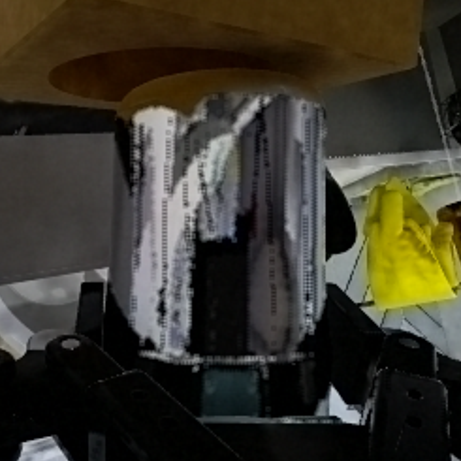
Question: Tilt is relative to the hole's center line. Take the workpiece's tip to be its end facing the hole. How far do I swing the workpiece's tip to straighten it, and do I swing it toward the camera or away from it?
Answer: 4.5°, toward the camera
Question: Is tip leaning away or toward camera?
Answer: away
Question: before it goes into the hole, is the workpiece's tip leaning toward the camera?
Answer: no
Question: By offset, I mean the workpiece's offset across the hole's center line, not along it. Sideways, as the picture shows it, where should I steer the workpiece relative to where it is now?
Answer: Further left
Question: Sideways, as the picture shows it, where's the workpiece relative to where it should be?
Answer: Too far right
